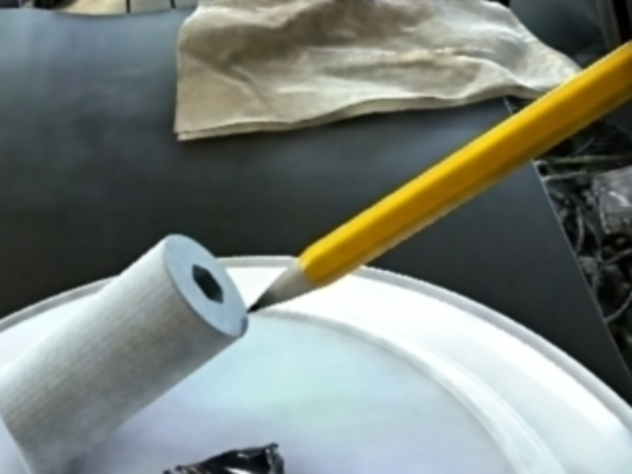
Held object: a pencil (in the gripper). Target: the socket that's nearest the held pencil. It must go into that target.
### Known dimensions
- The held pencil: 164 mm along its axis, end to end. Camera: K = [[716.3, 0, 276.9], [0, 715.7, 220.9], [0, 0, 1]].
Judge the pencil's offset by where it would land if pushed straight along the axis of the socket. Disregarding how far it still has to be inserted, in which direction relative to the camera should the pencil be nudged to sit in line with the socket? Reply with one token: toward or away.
toward
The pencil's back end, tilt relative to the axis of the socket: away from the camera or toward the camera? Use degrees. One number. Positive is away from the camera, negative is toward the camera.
2.8
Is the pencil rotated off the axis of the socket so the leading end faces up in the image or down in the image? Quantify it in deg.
Up, 4.3°
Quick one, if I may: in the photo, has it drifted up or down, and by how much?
Down, 8.1 mm
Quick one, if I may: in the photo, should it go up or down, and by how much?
Up, 8.1 mm
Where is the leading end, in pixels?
(247, 312)
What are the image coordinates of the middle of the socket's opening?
(207, 283)
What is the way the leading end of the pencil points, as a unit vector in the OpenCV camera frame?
[-0.81, 0.54, 0.23]
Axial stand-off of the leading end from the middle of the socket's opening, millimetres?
0.7 mm
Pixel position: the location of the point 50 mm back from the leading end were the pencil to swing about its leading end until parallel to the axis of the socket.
(482, 137)
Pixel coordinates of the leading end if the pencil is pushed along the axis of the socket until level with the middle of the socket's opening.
(244, 314)
